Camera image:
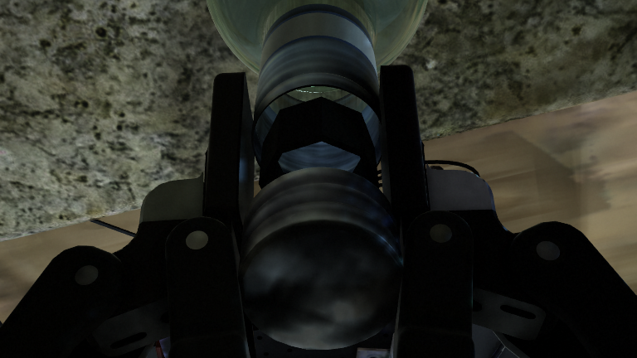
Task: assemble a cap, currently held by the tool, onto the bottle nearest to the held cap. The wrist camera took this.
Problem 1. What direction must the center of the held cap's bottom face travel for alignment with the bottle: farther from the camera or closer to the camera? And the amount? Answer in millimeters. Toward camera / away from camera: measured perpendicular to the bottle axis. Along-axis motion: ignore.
3 mm closer

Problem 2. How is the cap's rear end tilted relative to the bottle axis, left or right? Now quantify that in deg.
1 deg right

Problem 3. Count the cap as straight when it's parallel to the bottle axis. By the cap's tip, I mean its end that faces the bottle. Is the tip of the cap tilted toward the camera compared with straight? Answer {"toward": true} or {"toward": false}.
{"toward": false}

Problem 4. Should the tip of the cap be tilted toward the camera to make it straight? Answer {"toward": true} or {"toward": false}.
{"toward": true}

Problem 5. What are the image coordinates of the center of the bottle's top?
(318, 186)

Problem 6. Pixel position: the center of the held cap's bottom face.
(319, 229)

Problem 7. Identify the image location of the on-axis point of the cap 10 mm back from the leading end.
(320, 262)

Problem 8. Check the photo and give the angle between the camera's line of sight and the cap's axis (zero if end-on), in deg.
37

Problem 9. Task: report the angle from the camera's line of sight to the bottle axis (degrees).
36

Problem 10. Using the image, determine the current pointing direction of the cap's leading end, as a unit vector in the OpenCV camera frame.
[-0.02, -0.55, 0.83]

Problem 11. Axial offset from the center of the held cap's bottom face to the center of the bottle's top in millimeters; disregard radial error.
10 mm

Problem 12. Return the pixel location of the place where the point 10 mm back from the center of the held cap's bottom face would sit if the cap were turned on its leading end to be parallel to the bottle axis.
(320, 263)

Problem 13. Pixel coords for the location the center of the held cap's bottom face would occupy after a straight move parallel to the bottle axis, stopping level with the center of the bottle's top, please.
(319, 198)
